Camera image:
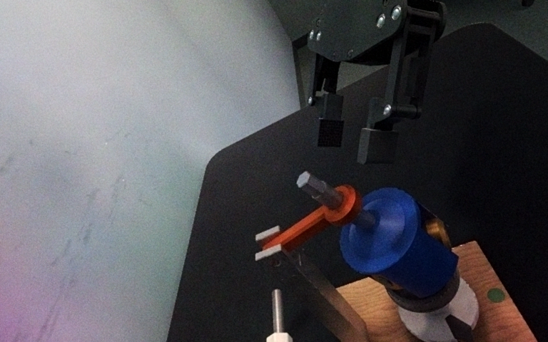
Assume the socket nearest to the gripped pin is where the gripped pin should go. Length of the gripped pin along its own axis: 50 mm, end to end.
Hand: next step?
Move the gripped pin 7.5 mm away from the camera. Then push it straight in.
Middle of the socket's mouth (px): [275, 263]
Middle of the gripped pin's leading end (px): [276, 291]
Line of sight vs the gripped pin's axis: 59 deg
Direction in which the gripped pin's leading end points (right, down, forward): [-0.04, -0.64, 0.76]
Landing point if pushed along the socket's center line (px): [275, 256]
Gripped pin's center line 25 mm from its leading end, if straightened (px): [278, 331]
